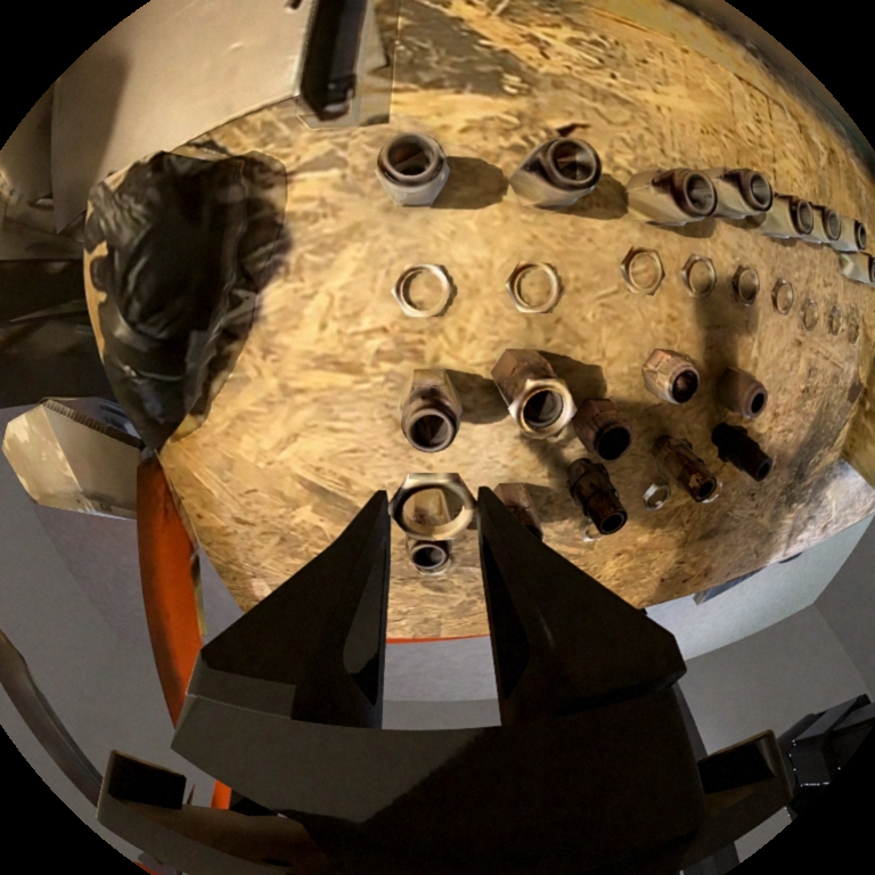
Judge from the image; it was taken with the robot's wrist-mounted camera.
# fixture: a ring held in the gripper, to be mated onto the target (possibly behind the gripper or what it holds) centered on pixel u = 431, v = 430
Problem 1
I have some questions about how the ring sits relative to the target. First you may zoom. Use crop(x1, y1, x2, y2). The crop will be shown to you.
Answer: crop(340, 390, 540, 590)
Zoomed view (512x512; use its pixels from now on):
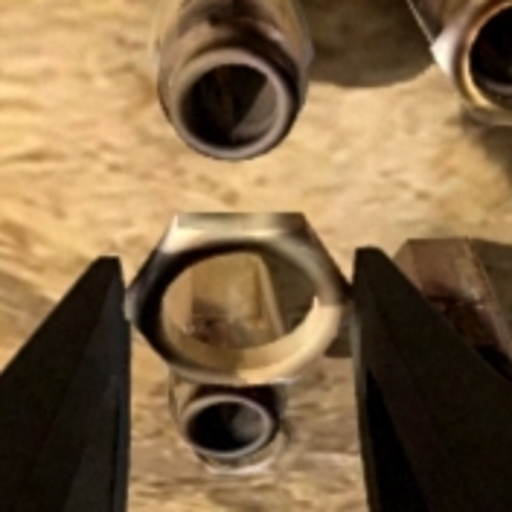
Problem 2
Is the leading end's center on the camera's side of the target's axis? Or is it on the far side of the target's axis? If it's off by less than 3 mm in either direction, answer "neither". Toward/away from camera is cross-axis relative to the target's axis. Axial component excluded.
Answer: far side
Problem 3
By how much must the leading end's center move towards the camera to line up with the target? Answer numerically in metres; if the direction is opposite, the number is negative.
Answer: 0.0055
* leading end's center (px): (239, 294)
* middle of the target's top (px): (233, 104)
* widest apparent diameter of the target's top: 132 px
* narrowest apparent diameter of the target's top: 117 px
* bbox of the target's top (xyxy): [167, 43, 299, 161]
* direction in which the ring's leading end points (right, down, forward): [-0.03, -0.50, 0.87]
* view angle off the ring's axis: 41°
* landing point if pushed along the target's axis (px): (231, 135)
